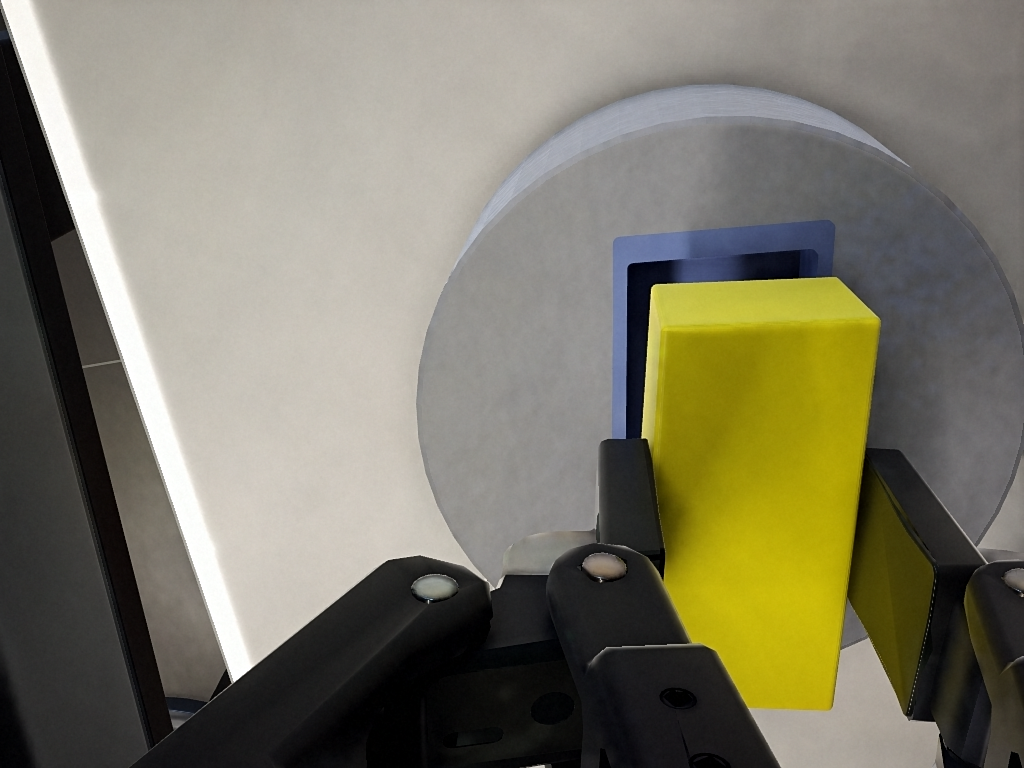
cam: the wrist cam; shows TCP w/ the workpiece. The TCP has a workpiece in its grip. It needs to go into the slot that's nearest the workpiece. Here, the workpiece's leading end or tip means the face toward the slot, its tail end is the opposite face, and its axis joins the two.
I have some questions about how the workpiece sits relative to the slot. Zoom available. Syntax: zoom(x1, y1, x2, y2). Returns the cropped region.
zoom(390, 60, 1020, 690)
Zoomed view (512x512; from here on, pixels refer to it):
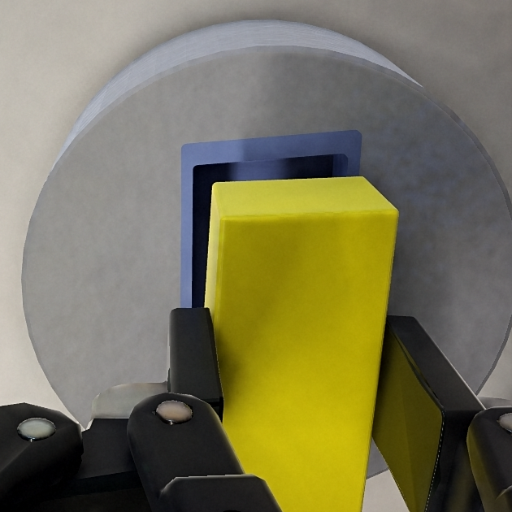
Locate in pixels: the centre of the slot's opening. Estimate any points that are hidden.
(264, 296)
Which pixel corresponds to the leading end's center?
(275, 319)
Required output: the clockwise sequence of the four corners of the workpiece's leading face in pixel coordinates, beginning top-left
(212, 172), (365, 177), (332, 455), (194, 448)
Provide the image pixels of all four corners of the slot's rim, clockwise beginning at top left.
(192, 156), (349, 155), (329, 423), (190, 420)
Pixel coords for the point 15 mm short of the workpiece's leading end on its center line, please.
(285, 349)
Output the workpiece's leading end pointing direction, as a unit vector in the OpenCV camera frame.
[0.05, -0.31, 0.95]
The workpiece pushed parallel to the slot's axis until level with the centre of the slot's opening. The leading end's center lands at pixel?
(269, 294)
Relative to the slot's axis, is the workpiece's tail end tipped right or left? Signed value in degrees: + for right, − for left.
+2.7
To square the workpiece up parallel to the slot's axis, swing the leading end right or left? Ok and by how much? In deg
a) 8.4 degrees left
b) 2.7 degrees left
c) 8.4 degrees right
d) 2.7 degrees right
d
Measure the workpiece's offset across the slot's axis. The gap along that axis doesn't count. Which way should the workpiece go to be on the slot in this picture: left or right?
left
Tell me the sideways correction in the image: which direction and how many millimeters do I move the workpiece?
Left, 1.1 mm
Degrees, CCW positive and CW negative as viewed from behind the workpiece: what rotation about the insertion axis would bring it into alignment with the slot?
2.9°
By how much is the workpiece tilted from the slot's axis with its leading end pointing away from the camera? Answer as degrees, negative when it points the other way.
+3.2
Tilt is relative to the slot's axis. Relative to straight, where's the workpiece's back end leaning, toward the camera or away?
It's leaning toward the camera.
